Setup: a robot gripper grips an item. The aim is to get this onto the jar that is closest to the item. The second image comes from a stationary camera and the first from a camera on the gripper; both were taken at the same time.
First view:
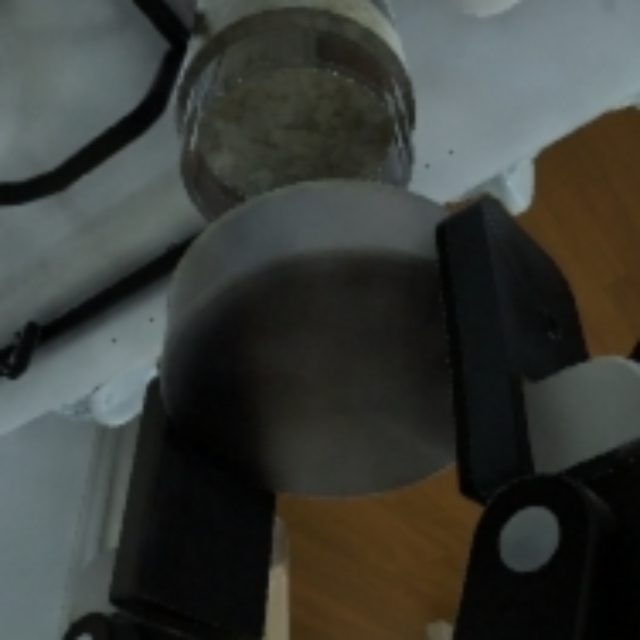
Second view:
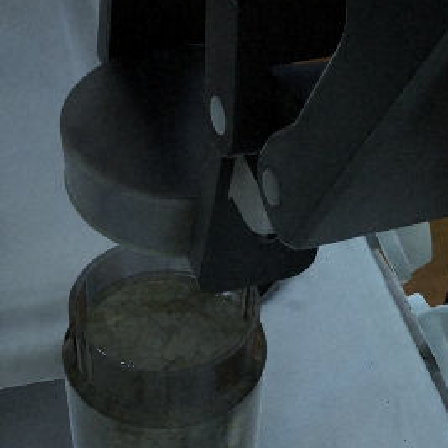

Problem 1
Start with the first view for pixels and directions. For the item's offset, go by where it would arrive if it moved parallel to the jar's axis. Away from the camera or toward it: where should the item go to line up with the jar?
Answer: Toward it
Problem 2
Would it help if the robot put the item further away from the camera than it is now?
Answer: No
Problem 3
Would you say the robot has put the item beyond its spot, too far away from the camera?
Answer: Yes
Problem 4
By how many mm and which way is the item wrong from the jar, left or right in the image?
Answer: 4.8 mm right
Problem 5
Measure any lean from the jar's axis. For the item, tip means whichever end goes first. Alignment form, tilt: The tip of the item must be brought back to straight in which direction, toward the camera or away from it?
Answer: The tip must be brought back 2° toward the camera.
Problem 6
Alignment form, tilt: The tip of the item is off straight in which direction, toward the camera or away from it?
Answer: The tip is off straight by 2° away from the camera.
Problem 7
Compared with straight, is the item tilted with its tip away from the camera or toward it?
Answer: It's tilted with its tip away from the camera.
